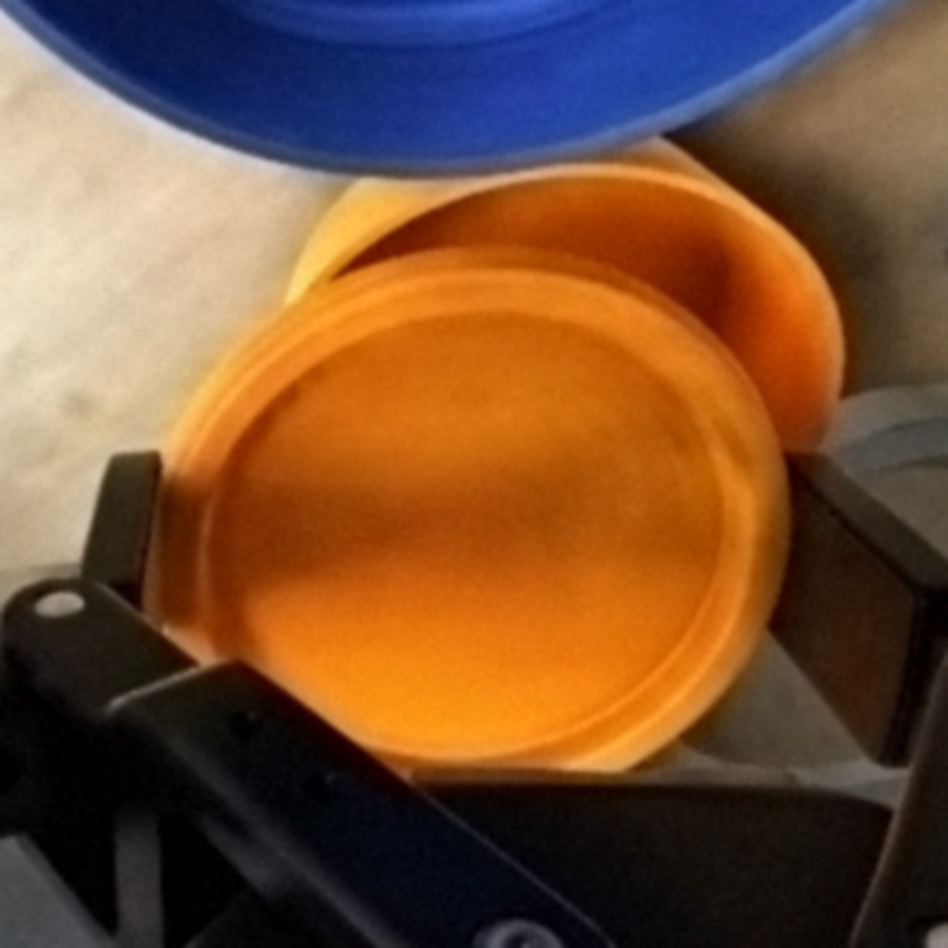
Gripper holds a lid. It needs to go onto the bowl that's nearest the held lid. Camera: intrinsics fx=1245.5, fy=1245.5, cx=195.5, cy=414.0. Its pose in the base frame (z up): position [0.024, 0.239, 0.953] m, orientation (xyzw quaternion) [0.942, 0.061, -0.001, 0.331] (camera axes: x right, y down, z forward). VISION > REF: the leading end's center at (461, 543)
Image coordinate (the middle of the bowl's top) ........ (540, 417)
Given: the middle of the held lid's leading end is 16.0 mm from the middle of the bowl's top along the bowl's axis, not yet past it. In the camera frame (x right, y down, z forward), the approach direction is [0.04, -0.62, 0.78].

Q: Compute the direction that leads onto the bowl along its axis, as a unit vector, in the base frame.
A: [0.00, 0.00, -1.00]
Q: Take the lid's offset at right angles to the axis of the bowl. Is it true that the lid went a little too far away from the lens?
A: Yes
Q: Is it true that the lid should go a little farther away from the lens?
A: No
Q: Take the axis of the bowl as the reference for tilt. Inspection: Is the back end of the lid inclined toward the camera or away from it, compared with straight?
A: The back end is inclined 15° toward the camera.
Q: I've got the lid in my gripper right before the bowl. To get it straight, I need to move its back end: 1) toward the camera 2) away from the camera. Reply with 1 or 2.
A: 2
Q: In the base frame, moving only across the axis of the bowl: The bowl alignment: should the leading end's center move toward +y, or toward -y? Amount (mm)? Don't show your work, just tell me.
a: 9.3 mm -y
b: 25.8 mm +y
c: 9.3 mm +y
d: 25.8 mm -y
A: c
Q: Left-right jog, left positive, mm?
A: -13.3 mm
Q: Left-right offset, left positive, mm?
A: 13.3 mm
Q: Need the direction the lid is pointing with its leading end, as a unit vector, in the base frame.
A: [0.02, -0.27, -0.96]
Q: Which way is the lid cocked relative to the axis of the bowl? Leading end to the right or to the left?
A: left
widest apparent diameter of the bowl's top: 593 px
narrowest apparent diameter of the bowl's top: 434 px
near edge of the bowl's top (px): (493, 170)
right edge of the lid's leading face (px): (779, 466)
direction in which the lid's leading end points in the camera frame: [0.03, -0.39, 0.92]
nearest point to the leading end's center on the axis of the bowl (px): (563, 499)
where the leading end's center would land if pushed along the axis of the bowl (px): (446, 461)
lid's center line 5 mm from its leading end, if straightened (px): (466, 571)
